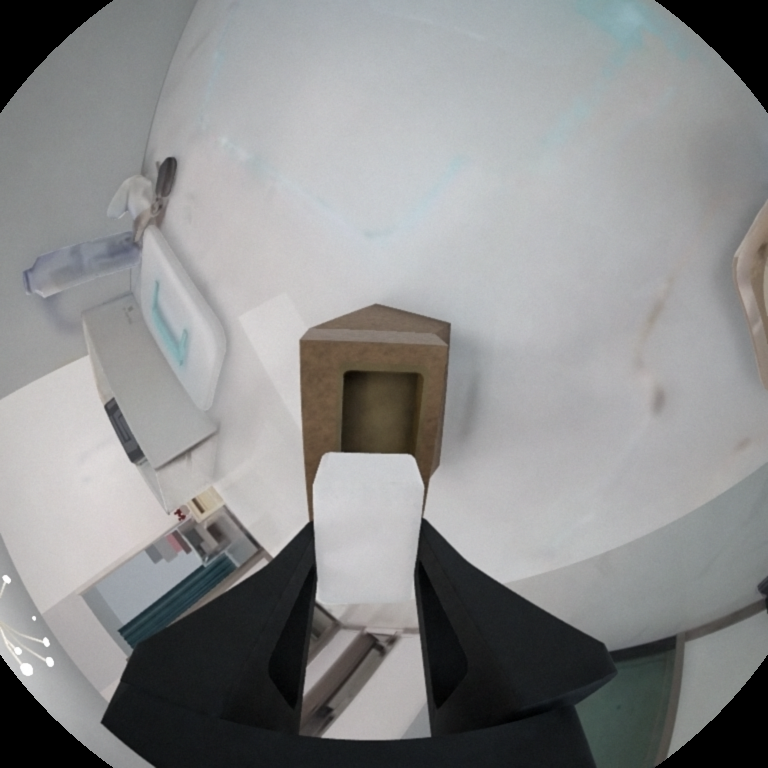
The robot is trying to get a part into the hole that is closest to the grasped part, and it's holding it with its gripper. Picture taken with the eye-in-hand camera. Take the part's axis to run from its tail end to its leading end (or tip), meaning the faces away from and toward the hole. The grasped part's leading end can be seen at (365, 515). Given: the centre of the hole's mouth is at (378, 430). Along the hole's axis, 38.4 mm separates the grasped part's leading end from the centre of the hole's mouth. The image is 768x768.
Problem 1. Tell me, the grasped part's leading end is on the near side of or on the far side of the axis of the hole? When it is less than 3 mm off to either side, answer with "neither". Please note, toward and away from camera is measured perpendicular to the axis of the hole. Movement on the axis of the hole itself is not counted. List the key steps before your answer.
Leading end at (365, 515), hole at (378, 430)
Gap along the axis ≈ 38.4 mm
Pushed straight in, it lands at (363, 461)
Its miss has a component of 30.0 px to the far side
Scale that way ≈ 1.83 px/mm
Offset = 30.0 / 1.83 = 16.4 mm
Answer: far side

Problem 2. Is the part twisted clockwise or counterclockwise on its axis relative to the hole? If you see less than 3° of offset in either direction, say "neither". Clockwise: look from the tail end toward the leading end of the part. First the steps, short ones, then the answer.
Across its leading end, its midline runs from (321, 514) to (409, 516)
Matched to the hole, that would run from (321, 513) to (409, 516)
So it's rolled about 1° counterclockwise
Answer: neither

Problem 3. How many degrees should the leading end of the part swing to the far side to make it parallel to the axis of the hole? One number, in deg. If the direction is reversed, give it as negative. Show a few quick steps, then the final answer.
Leading end at (365, 515)
20 mm back along its center line: (365, 548)
If it were straight, that would be at (367, 555)
The difference has a component of 6.1 px to the near side
At about 1.89 px/mm, that's 6.1 / 1.89 = 3.2 mm
Its tail end leans asin(3.2 / 20) = 9° that way, so its leading end points to the far side
Answer: -9

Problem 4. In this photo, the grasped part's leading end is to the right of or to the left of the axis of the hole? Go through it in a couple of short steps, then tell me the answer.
Leading end at (365, 515), hole at (378, 430)
Gap along the axis ≈ 38.4 mm
Pushed straight in, it lands at (363, 461)
Its miss has a component of 17.6 px left
Scale that way ≈ 2.14 px/mm
Offset = 17.6 / 2.14 = 8.2 mm
Answer: left
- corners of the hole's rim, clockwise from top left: (339, 369), (424, 372), (412, 479), (339, 478)
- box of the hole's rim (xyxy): [339, 369, 424, 479]
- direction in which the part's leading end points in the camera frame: [-0.05, -0.18, 0.98]
